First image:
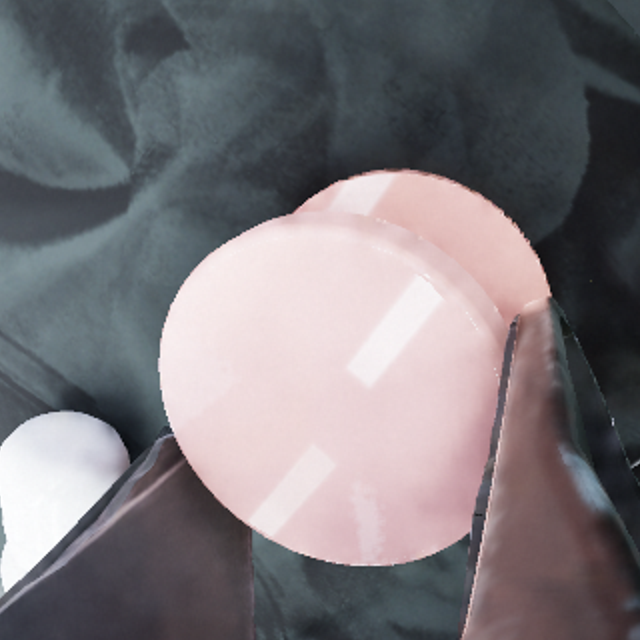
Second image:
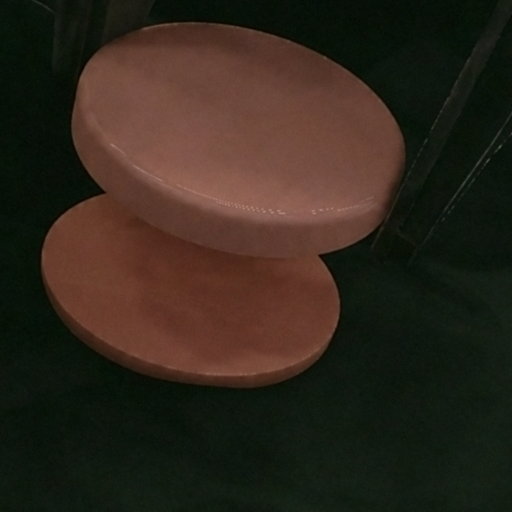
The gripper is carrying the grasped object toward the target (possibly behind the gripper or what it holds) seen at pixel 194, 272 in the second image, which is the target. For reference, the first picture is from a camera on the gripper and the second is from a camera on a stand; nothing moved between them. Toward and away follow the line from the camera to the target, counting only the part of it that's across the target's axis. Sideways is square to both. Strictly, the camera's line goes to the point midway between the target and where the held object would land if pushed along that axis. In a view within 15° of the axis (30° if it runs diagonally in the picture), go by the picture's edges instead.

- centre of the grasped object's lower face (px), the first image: (341, 391)
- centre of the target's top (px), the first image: (401, 320)
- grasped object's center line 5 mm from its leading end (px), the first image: (329, 405)
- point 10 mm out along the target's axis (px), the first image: (389, 343)
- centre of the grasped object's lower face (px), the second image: (235, 148)
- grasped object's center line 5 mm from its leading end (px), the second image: (242, 124)
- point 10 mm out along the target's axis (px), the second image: (205, 229)
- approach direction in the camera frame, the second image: [-0.23, 0.81, 0.54]
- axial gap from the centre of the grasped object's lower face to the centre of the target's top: 30 mm
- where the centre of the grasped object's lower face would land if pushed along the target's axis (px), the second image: (200, 283)
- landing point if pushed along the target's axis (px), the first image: (384, 313)
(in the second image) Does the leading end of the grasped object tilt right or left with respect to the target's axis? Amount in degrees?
left, 1°
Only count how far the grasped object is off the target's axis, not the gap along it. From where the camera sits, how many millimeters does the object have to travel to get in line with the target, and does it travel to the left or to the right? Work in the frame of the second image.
2 mm, to the left
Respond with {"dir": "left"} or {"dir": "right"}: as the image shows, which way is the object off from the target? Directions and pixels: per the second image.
{"dir": "right"}
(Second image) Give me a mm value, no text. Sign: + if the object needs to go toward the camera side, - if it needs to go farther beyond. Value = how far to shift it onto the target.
-3
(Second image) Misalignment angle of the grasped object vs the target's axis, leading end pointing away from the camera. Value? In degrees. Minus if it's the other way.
5
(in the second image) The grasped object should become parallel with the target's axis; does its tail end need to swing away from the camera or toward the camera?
away
